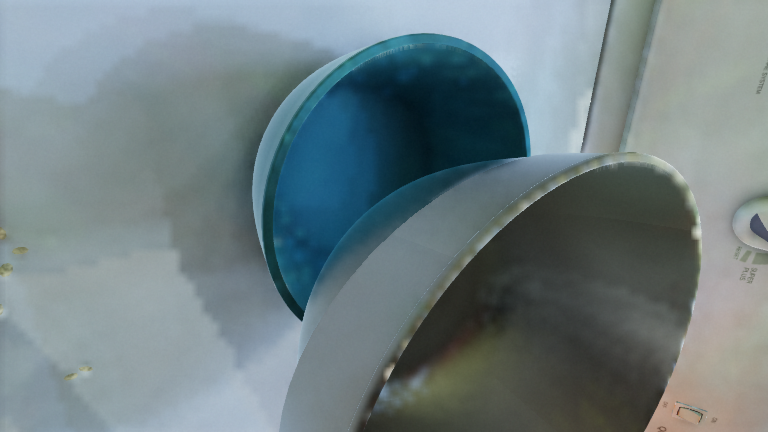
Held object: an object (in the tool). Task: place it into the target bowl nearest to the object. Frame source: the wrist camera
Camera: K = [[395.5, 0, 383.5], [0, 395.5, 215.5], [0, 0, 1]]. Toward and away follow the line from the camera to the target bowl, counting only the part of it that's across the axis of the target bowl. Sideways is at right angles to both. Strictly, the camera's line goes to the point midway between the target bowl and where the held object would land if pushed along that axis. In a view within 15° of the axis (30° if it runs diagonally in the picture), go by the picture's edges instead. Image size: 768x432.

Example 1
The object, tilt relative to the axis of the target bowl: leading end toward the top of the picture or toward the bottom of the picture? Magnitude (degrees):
down, 2°
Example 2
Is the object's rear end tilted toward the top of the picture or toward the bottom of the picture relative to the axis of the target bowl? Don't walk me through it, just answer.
up
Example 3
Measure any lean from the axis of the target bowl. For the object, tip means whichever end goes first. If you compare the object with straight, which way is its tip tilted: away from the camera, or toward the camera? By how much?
Away from the camera, 2 degrees
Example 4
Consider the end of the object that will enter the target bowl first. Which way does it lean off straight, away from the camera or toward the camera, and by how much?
Away from the camera, 2°
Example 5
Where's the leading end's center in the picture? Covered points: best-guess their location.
(410, 292)
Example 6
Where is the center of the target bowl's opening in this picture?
(422, 207)
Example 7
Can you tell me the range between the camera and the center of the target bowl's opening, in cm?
14.7 cm
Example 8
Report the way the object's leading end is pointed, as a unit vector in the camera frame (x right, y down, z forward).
[-0.52, -0.28, 0.80]
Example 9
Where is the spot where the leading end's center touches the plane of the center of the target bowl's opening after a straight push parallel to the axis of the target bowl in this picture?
(387, 273)
